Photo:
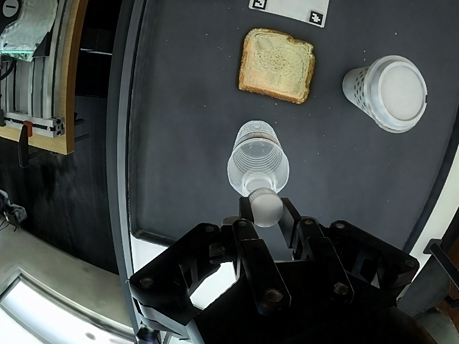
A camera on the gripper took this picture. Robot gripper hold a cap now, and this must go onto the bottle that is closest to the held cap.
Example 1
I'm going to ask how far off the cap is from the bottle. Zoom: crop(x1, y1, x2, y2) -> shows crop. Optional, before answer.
crop(210, 160, 310, 260)
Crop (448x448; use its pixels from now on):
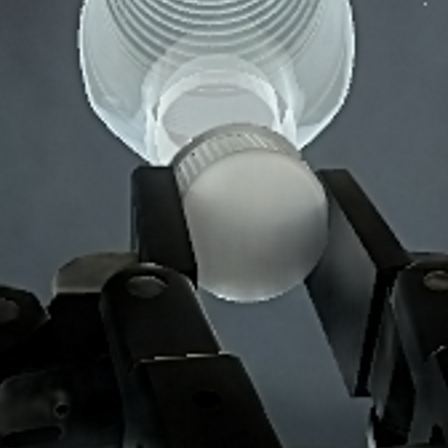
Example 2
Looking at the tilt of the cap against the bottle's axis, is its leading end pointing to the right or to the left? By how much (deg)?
10 deg left
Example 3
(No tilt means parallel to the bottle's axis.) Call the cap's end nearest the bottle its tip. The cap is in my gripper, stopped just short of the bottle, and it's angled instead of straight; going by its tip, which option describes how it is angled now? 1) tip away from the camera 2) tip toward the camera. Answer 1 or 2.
1
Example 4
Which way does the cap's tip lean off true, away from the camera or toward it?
Away
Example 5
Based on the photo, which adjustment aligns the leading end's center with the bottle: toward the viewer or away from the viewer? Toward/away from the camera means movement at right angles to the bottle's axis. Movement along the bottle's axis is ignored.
toward
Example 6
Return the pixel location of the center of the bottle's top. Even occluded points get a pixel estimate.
(218, 141)
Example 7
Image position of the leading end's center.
(235, 200)
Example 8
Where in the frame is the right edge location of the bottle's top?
(282, 139)
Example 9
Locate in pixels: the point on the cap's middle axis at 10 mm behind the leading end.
(246, 217)
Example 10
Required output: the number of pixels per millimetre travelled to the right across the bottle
5.7
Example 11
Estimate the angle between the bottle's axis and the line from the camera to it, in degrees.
26
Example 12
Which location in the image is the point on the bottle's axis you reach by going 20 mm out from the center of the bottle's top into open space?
(218, 197)
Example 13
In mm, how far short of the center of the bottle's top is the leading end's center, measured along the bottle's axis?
6 mm
